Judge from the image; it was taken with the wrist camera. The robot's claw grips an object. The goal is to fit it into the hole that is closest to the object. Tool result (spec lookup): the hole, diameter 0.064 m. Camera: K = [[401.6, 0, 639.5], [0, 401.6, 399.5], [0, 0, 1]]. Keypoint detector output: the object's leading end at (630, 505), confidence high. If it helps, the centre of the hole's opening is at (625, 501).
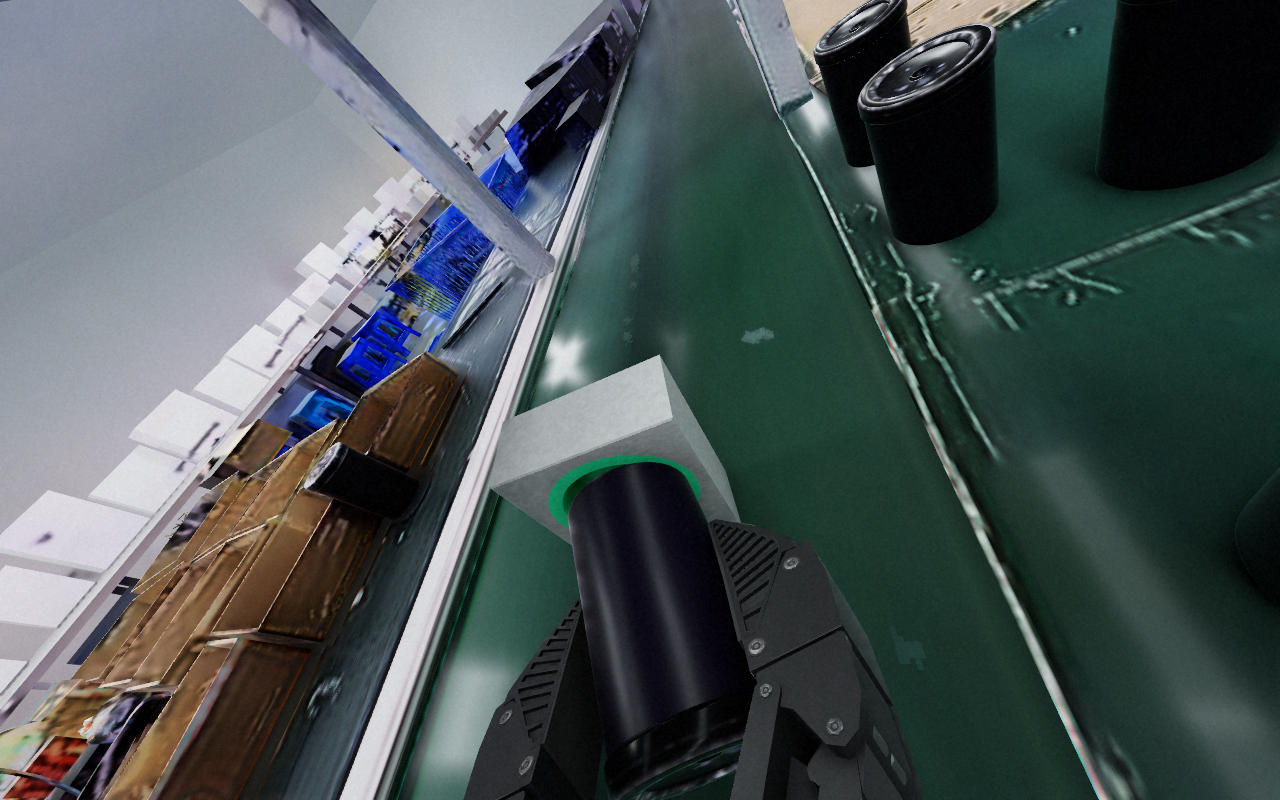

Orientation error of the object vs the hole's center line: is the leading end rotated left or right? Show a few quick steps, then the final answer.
Leading end at (630, 505)
50 mm back along its center line: (662, 607)
If it were straight, that would be at (640, 616)
The difference has a component of 22.5 px right
At about 2.53 px/mm, that's 22.5 / 2.53 = 8.9 mm
Its rear end leans asin(8.9 / 50) = 10° that way, so its leading end points left
Final answer: left
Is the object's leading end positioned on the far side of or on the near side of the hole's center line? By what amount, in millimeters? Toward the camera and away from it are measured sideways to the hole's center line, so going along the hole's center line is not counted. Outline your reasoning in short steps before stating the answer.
Leading end at (630, 505), hole at (625, 501)
Gap along the axis ≈ 7.5 mm
Pushed straight in, it lands at (629, 492)
Its miss has a component of 9.0 px to the near side
Scale that way ≈ 1.07 px/mm
Offset = 9.0 / 1.07 = 8.4 mm
Final answer: near side, 8.4 mm
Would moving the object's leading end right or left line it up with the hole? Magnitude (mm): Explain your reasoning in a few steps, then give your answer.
Leading end at (630, 505), hole at (625, 501)
Gap along the axis ≈ 7.5 mm
Pushed straight in, it lands at (629, 492)
Its miss has a component of 4.8 px right
Scale that way ≈ 1.98 px/mm
Offset = 4.8 / 1.98 = 2.4 mm
Final answer: left, 2.4 mm
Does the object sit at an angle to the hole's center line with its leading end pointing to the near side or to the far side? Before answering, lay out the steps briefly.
If it were straight, the object would be seen about 59° from end-on
It's seen about 55° from end-on
Its rear end leans 59 - 55 = 4° to the near side, so its leading end points to the far side
Final answer: far side
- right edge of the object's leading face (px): (689, 490)
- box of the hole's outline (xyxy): [562, 463, 687, 532]
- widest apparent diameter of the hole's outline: 126 px
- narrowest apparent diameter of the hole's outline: 67 px
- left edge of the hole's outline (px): (562, 507)
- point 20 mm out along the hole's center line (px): (628, 538)
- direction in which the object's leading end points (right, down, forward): [-0.27, -0.61, 0.75]
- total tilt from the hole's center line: 11 degrees
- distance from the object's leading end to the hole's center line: 8.7 mm
